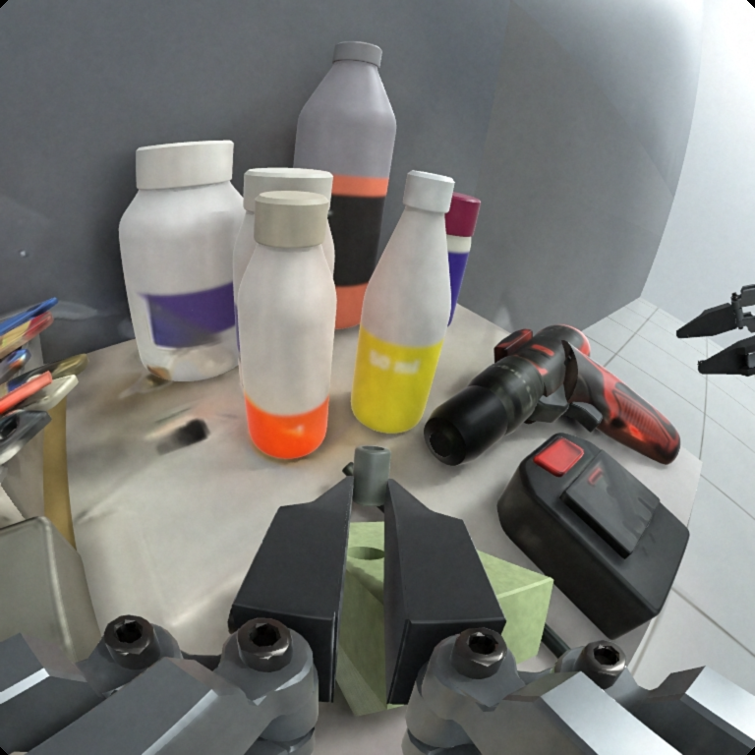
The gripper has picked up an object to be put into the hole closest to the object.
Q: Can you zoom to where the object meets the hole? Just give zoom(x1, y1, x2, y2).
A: zoom(220, 410, 450, 640)
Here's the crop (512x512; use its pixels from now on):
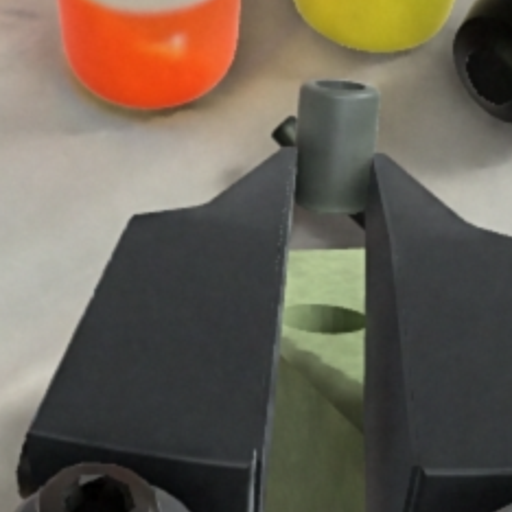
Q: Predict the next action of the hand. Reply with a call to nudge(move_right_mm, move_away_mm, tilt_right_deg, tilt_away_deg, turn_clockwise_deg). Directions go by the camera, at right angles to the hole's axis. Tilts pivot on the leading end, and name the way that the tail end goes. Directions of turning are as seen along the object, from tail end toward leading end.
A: nudge(0.2, 5.0, -1, 9, 0)
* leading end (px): (330, 203)
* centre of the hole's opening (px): (322, 318)
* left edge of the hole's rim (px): (275, 314)
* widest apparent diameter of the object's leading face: 80 px
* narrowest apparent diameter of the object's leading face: 26 px
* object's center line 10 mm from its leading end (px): (337, 124)
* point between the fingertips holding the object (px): (332, 164)
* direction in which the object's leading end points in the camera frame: [-0.09, 1.00, -0.01]
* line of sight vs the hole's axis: 71.3 deg
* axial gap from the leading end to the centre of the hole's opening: 16.5 mm
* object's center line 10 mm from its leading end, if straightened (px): (336, 121)
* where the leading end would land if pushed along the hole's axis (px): (320, 330)
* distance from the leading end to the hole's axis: 5.1 mm
